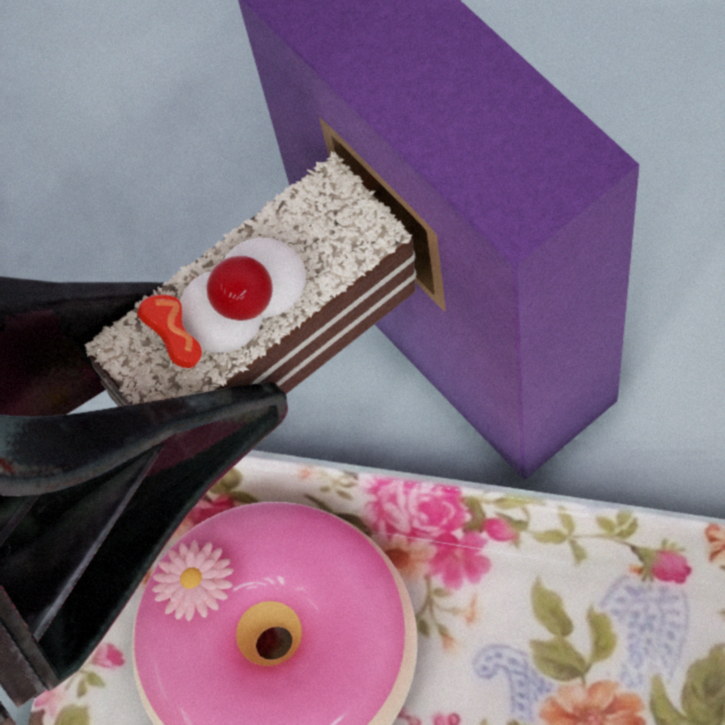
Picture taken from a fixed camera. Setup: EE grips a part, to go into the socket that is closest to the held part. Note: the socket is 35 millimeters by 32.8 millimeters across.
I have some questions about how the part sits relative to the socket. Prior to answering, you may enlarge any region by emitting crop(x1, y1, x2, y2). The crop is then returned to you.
crop(100, 70, 510, 480)
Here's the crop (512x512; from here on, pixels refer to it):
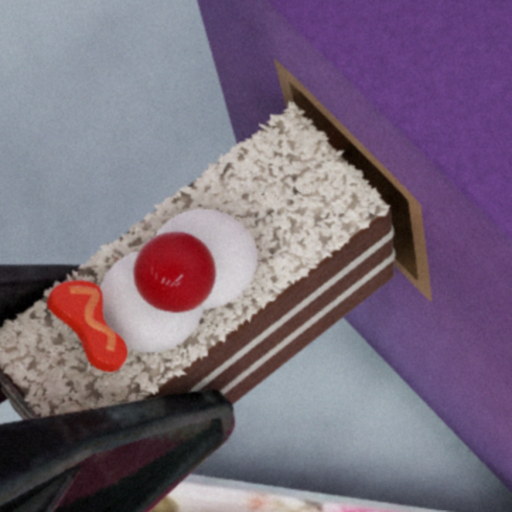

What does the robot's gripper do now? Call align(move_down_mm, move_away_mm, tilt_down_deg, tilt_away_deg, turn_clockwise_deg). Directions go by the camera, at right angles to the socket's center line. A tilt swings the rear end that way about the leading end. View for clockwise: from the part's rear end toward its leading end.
align(0.4, -0.3, 1, 1, -3)

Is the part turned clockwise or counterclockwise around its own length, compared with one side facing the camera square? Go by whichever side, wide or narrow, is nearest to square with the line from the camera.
Counterclockwise

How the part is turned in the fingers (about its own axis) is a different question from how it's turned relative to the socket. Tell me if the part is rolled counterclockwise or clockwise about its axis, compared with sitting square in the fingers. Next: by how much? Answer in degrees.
Clockwise, 7°

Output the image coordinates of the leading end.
[348, 187]

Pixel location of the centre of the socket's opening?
[355, 183]

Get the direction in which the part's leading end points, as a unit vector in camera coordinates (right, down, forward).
[0.77, -0.61, 0.20]

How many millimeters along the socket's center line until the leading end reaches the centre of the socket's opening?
1.4 mm

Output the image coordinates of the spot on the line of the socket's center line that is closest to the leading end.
[349, 188]

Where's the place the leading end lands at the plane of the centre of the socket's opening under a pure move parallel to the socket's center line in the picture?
[353, 182]
